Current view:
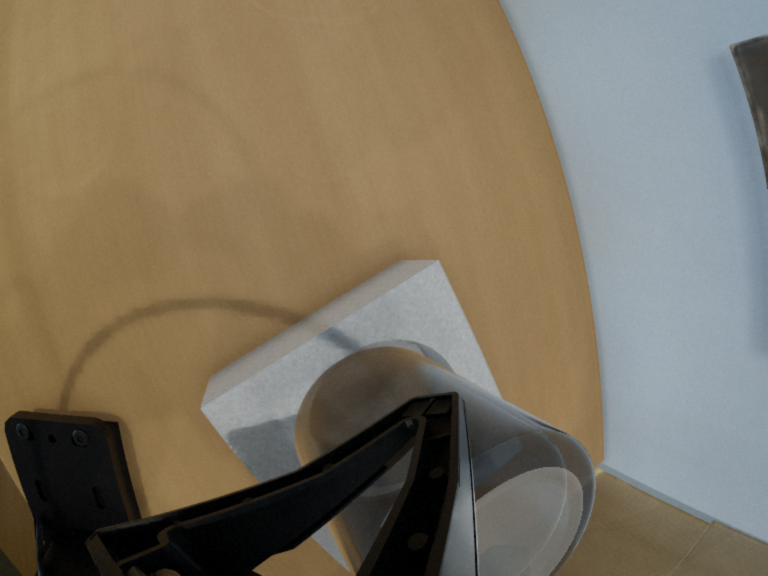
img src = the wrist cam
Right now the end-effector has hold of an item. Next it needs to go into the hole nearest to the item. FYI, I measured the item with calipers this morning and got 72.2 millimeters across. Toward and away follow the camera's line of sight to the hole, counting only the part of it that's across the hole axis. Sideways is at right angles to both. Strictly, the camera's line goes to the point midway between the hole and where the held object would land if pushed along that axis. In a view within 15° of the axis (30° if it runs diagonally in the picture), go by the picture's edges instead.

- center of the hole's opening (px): [390, 418]
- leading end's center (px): [380, 430]
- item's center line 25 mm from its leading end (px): [405, 456]
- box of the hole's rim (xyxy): [309, 339, 460, 486]
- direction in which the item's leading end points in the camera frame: [-0.36, -0.06, 0.93]
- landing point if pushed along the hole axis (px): [369, 416]
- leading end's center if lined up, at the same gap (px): [403, 432]

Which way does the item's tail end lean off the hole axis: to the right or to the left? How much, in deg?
1 degree right

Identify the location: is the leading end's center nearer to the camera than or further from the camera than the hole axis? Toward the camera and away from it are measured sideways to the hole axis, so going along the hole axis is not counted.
nearer

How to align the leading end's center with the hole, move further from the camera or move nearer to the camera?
further
